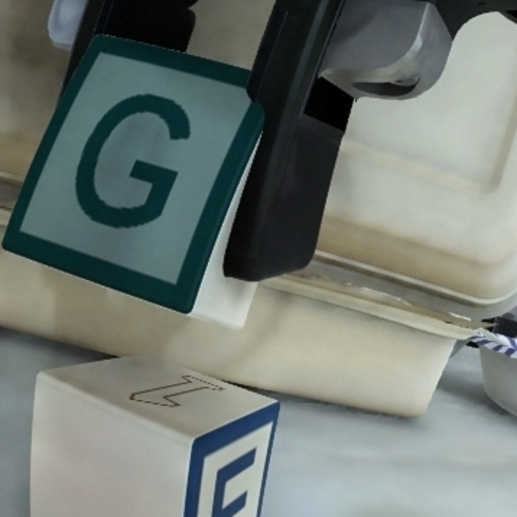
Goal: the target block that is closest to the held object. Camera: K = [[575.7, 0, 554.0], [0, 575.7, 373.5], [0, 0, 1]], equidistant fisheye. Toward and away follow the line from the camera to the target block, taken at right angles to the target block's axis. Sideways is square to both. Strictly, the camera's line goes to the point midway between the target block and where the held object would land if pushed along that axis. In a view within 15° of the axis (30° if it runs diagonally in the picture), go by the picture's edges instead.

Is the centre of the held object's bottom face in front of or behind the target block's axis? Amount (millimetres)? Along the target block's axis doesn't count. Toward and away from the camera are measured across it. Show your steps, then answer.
Bottom at (129, 294), target block at (164, 387)
Gap along the axis ≈ 13.1 mm
Pushed straight on, it lands at (113, 384)
Its miss has a component of 7.3 px toward the viewer
Scale that way ≈ 1.91 px/mm
Offset = 7.3 / 1.91 = 3.8 mm
Answer: 3.8 mm in front
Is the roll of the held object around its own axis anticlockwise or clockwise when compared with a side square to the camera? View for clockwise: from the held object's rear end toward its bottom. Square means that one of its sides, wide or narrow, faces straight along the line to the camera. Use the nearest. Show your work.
Across its bottom, its midline runs from (50, 266) to (221, 325)
Square to the camera, that would run from (36, 262) to (223, 326)
So it's rolled about 24° clockwise
Answer: clockwise
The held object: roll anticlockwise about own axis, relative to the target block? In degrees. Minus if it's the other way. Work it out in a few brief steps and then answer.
Across its bottom, its midline runs from (50, 266) to (221, 325)
Matched to the target block, that would run from (61, 270) to (213, 323)
So it's rolled about 12° anticlockwise
Answer: 12
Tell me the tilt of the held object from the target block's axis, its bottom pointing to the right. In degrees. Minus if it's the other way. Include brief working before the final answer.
Bottom at (129, 294)
20 mm back along its center line: (180, 160)
If it were straight, that would be at (168, 153)
The difference has a component of 13.2 px to the right
At about 6.6 px/mm, that's 13.2 / 6.6 = 2.0 mm
Its rear end leans asin(2.0 / 20) = 6° that way, so its bottom points to the left
Answer: -6
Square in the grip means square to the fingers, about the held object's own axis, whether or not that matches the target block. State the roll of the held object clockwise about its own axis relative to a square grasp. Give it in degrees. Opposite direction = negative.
-13
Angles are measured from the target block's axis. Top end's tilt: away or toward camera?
away
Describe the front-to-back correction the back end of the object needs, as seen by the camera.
Leaning toward the camera
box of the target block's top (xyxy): [32, 351, 284, 441]
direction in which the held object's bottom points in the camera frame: [-0.28, 0.96, -0.08]
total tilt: 10°
